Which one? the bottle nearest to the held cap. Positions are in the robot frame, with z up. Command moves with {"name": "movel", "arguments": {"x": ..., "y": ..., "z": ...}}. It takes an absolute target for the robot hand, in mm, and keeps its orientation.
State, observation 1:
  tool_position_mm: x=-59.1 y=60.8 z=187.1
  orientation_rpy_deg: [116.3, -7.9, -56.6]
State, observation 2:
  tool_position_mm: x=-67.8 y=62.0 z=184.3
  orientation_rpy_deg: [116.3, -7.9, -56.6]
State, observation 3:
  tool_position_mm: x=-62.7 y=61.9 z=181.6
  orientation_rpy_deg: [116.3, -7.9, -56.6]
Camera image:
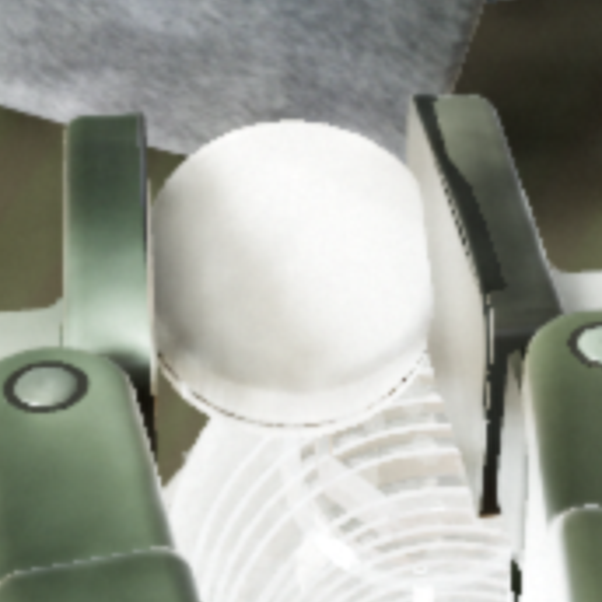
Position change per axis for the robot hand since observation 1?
x=-3.6 y=1.1 z=-5.5
